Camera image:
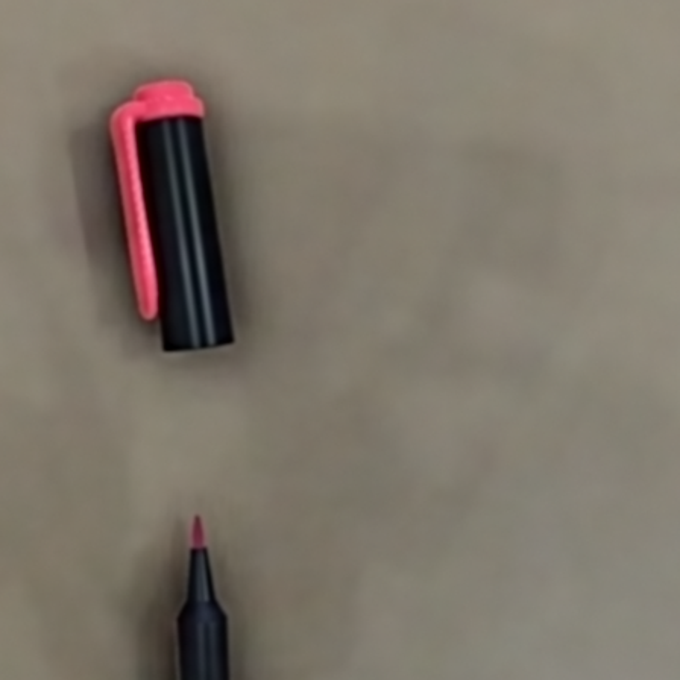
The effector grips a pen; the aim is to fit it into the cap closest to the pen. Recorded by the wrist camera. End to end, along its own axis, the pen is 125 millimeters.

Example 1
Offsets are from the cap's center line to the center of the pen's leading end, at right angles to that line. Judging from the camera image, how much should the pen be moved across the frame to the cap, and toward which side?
3.7 mm toward the right

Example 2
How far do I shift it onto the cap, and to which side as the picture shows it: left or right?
3.7 mm to the right

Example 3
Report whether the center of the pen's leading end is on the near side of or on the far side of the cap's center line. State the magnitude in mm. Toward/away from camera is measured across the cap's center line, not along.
Hard to tell from this view: probably between 2.0 mm to the near side and 12.0 mm to the far side. A closer look or another angle would help.

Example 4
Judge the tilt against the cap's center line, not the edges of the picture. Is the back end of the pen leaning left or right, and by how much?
Left, 5°

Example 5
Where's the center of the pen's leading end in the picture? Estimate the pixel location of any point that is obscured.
(197, 515)

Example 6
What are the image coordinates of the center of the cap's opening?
(199, 347)

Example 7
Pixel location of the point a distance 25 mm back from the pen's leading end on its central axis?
(204, 670)

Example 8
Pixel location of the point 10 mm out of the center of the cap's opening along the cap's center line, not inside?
(208, 413)

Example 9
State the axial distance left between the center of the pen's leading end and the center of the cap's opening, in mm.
25.9 mm

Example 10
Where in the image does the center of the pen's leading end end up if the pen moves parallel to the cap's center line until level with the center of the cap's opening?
(173, 349)

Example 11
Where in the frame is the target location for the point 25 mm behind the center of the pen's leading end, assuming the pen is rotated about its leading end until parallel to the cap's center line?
(217, 662)

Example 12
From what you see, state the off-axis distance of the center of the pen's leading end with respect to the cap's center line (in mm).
4.2 mm
